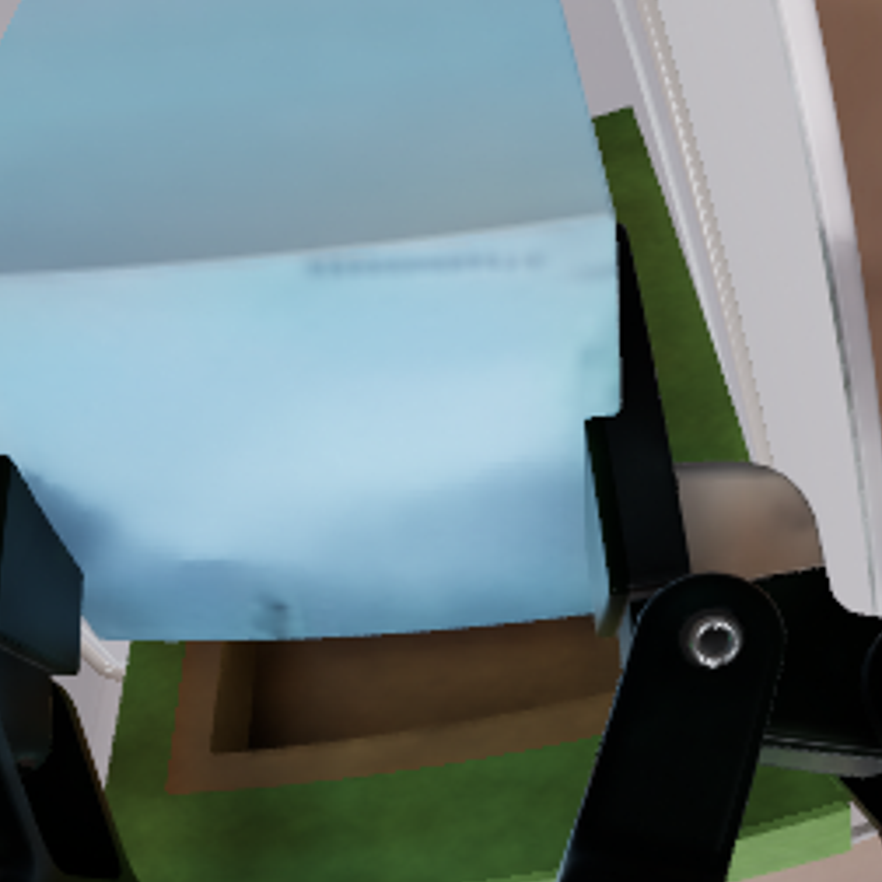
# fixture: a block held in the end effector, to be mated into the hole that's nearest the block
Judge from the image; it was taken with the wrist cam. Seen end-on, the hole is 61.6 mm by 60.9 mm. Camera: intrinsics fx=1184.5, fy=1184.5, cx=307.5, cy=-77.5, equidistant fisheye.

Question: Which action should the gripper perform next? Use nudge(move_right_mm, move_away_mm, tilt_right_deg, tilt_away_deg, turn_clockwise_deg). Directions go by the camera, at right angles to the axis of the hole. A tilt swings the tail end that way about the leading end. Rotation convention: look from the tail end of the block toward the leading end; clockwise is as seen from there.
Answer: nudge(0.1, 4.2, -8, 7, -1)

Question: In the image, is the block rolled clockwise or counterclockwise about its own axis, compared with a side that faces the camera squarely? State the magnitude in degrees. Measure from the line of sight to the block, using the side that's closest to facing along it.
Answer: clockwise, 12 deg
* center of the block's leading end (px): [357, 435]
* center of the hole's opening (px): [419, 551]
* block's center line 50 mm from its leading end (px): [279, 133]
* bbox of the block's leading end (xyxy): [96, 249, 621, 642]
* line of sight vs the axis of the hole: 39 deg
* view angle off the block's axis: 39 deg
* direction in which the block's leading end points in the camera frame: [0.18, 0.88, 0.44]
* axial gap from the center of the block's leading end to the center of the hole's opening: 32 mm
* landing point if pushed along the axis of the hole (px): [429, 570]
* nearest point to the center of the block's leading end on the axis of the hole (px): [347, 415]
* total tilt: 11 deg
